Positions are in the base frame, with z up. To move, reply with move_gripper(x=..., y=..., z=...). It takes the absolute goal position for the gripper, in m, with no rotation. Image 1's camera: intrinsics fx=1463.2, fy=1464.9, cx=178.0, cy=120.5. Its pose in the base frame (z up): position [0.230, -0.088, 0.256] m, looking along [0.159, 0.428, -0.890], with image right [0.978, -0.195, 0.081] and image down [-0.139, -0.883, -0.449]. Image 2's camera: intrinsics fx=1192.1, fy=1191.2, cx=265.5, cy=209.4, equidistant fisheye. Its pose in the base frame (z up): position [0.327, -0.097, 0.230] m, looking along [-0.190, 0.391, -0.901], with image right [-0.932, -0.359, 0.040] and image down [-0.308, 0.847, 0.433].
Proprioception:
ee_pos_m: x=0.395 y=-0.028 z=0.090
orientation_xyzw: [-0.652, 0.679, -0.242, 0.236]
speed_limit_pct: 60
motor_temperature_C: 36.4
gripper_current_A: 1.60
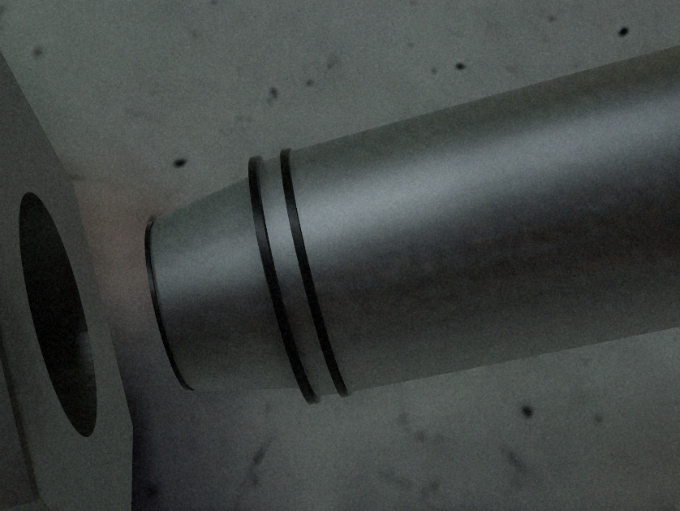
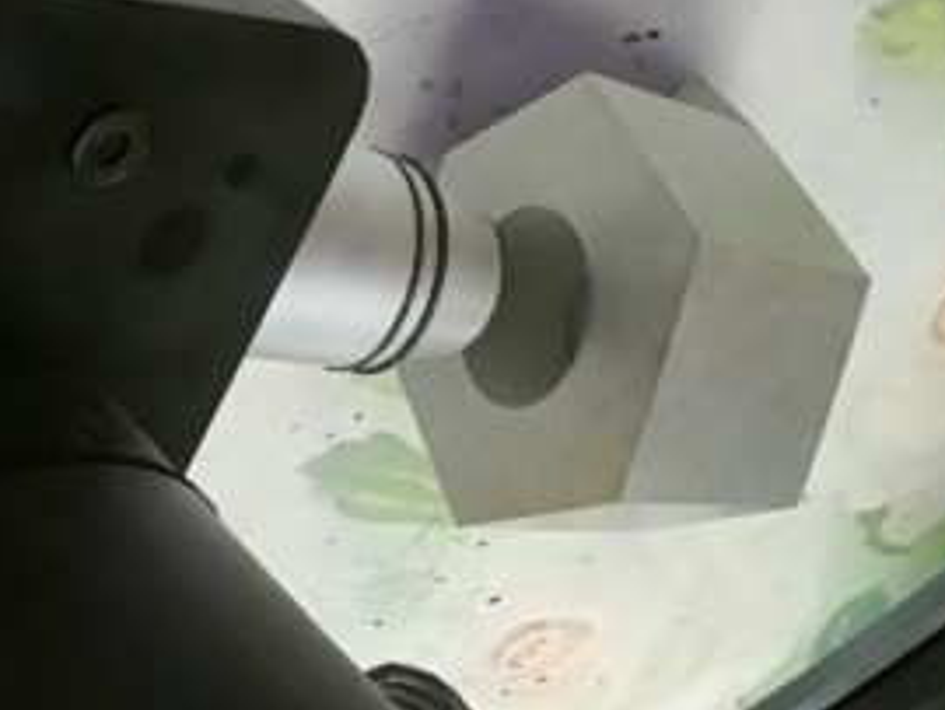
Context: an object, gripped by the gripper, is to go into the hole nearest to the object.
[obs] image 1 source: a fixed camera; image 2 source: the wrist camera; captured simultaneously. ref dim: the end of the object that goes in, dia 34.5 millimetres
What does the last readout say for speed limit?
60%

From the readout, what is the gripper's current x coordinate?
0.395 m

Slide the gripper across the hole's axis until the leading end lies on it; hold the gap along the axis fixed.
move_gripper(x=0.395, y=-0.025, z=0.089)
